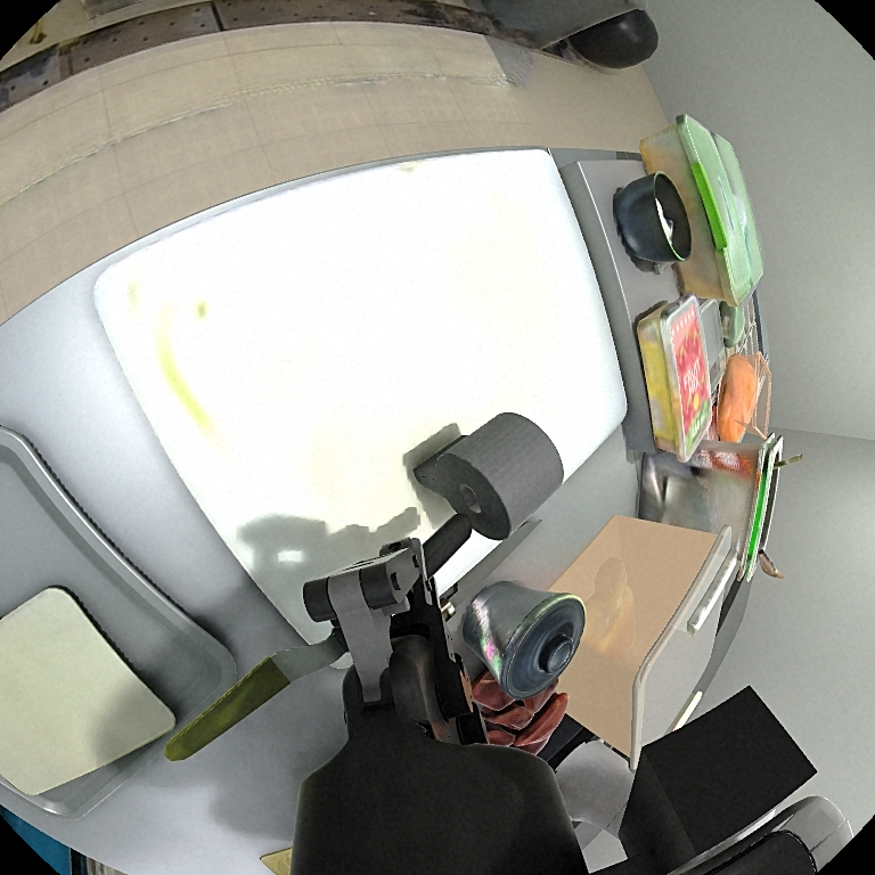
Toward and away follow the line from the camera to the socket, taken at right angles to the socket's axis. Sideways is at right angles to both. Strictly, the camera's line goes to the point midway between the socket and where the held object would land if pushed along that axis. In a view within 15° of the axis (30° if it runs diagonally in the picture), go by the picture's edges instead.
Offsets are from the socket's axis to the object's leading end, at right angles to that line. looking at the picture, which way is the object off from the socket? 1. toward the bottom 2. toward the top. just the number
1
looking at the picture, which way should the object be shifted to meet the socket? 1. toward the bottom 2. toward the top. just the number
2
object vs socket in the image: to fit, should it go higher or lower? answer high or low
high
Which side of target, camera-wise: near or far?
Far.
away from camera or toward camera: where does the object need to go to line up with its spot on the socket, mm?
toward camera, 9.7 mm
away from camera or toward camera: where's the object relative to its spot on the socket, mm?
away from camera, 9.7 mm
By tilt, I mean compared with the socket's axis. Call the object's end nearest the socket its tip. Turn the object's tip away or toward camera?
toward
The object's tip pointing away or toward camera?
away
